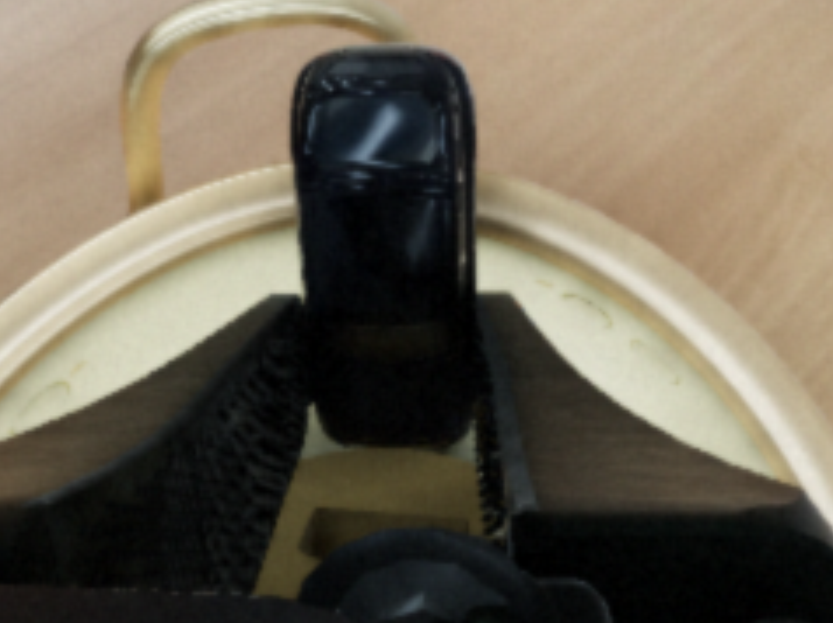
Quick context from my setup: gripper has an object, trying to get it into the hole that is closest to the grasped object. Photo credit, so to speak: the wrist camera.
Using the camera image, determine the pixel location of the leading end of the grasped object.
(399,440)
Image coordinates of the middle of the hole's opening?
(387,538)
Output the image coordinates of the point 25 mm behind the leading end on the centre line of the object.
(393,309)
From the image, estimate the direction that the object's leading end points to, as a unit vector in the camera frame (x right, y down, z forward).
[0.01, 0.97, 0.25]
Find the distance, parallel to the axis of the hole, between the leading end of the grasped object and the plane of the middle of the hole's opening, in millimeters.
17.8 mm
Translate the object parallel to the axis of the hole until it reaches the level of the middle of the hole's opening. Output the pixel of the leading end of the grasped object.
(391,539)
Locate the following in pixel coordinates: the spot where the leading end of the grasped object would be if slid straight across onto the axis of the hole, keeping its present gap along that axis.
(395,439)
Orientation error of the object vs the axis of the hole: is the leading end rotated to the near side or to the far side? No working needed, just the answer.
Far side
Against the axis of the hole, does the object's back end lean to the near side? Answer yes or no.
Yes
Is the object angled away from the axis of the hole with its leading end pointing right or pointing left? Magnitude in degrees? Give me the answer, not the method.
6° right
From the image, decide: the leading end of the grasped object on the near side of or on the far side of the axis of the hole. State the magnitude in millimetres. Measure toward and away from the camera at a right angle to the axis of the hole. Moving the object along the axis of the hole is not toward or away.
0.2 mm to the near side
